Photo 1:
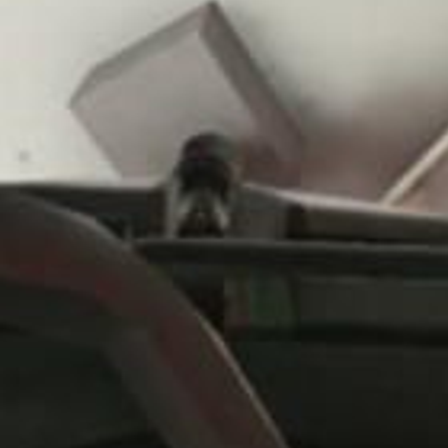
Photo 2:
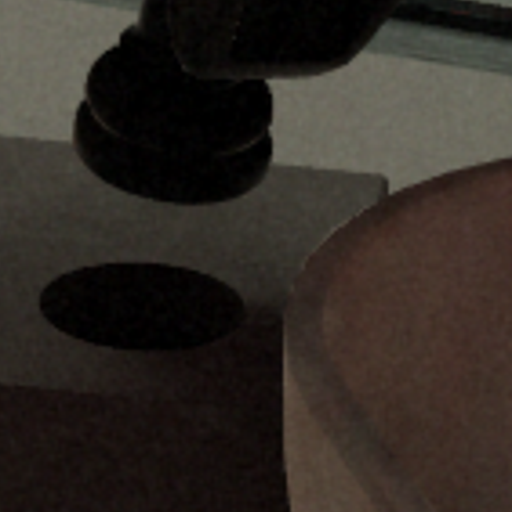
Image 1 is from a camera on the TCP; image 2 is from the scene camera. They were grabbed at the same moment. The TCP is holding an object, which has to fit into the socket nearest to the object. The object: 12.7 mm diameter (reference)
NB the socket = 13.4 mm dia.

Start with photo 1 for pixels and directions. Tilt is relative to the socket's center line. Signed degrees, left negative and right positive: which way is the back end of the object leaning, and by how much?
+8°
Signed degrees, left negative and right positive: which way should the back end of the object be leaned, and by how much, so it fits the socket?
-8°
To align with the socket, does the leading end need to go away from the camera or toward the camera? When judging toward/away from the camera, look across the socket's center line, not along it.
Away
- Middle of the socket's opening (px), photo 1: [211, 161]
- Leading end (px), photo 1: [203, 177]
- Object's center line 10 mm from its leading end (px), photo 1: [202, 206]
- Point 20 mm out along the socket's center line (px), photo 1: [194, 214]
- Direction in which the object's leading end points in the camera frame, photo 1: [0.04, -0.51, 0.86]
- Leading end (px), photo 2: [169, 158]
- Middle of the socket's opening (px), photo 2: [142, 305]
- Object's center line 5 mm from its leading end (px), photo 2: [180, 90]
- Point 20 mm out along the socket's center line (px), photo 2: [154, 19]
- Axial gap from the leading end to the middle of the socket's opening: 0.010 m
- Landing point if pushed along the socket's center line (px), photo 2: [163, 296]
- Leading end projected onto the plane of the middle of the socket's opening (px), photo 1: [211, 153]
